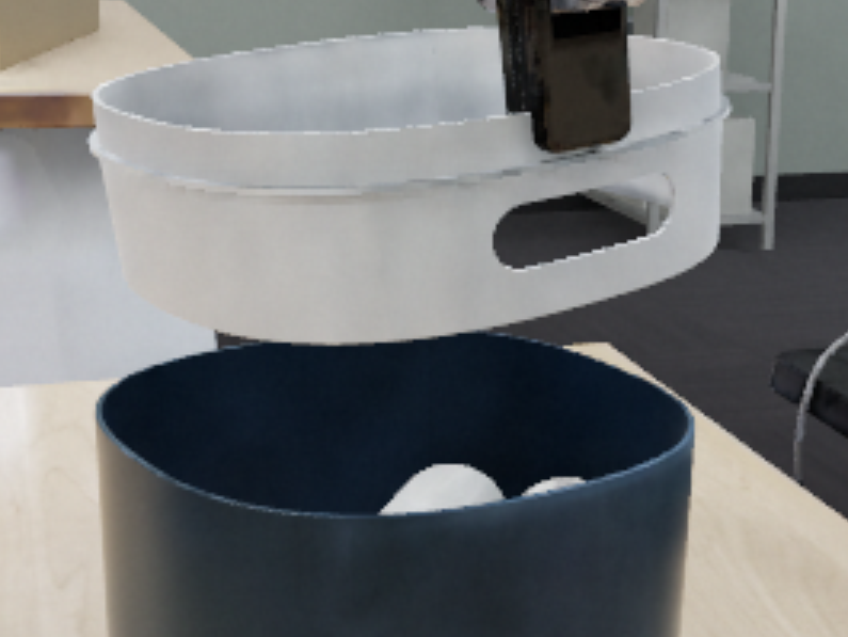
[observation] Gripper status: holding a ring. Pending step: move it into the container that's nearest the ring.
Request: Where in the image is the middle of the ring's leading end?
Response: (420, 248)
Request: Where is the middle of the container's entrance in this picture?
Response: (397, 408)
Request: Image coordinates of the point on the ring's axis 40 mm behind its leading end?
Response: (406, 75)
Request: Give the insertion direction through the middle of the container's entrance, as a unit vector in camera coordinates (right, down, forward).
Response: [-0.03, 0.97, 0.23]
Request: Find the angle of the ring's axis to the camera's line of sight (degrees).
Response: 75 deg
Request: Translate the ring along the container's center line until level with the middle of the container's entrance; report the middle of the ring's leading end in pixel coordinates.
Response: (419, 418)
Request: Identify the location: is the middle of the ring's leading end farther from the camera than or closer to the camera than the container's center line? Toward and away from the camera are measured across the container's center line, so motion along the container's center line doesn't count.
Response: closer
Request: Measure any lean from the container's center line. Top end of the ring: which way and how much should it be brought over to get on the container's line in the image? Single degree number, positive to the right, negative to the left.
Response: 5°
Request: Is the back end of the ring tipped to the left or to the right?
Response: left
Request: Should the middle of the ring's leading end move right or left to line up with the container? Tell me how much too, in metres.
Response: left, 0.005 m
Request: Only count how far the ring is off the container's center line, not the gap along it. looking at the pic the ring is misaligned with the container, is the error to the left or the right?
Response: to the right
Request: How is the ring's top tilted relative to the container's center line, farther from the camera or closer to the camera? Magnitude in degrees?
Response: closer, 3 deg
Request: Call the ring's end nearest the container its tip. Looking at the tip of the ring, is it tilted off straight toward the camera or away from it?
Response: Away
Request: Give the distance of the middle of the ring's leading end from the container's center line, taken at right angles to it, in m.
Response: 0.009 m
